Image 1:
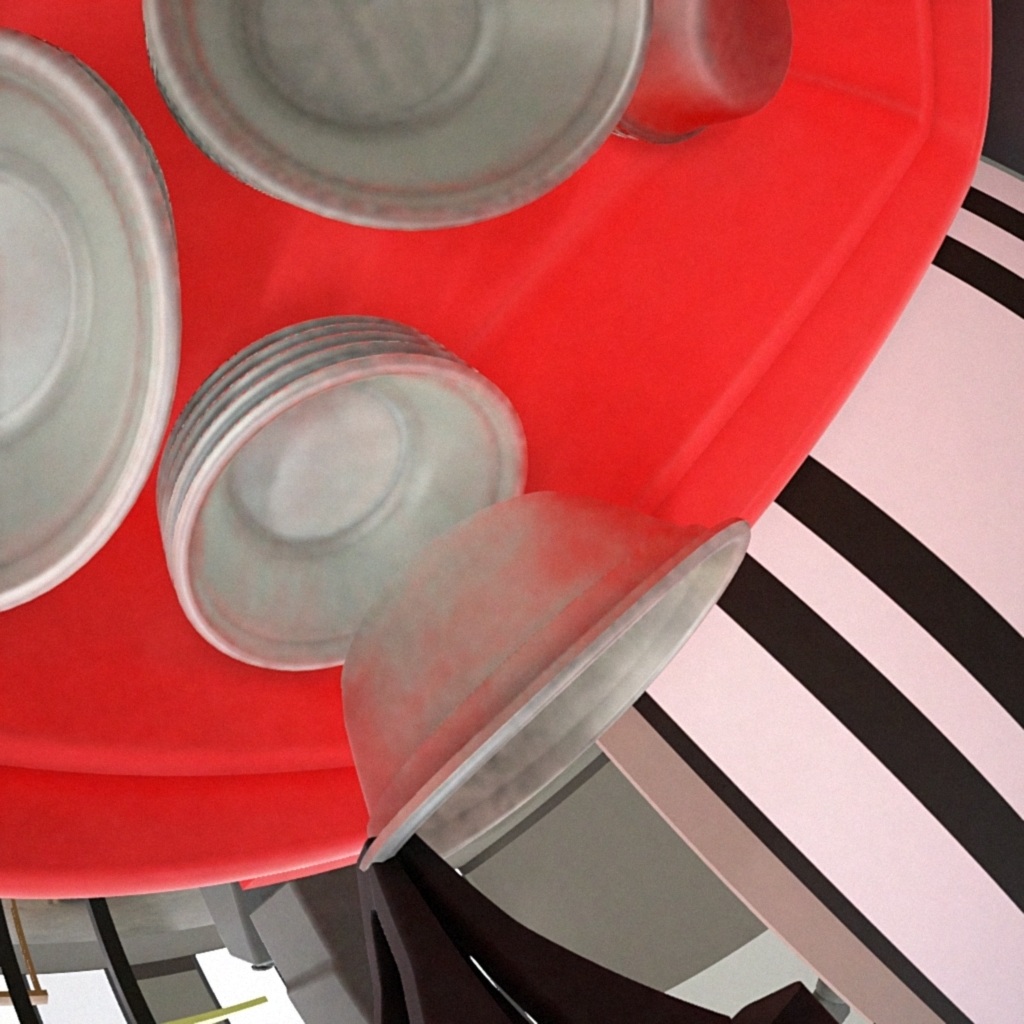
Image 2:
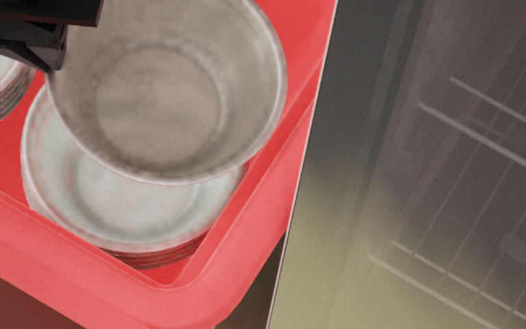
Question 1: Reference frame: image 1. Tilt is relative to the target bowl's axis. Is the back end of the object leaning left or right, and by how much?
Right, 4°
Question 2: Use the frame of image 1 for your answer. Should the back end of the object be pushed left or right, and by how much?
Left, 4°
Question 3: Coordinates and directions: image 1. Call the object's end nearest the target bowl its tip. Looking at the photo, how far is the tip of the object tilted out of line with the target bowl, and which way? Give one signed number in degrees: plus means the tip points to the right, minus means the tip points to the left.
-4°
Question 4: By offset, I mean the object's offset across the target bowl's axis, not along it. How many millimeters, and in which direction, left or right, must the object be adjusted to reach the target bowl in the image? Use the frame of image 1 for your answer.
14 mm, left
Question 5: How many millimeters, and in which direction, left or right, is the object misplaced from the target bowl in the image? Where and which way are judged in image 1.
14 mm, right
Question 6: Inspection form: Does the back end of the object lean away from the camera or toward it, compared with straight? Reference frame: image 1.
The back end leans 4° away from the camera.
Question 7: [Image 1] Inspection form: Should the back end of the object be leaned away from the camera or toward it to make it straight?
The back end should be leaned 4° toward the camera.
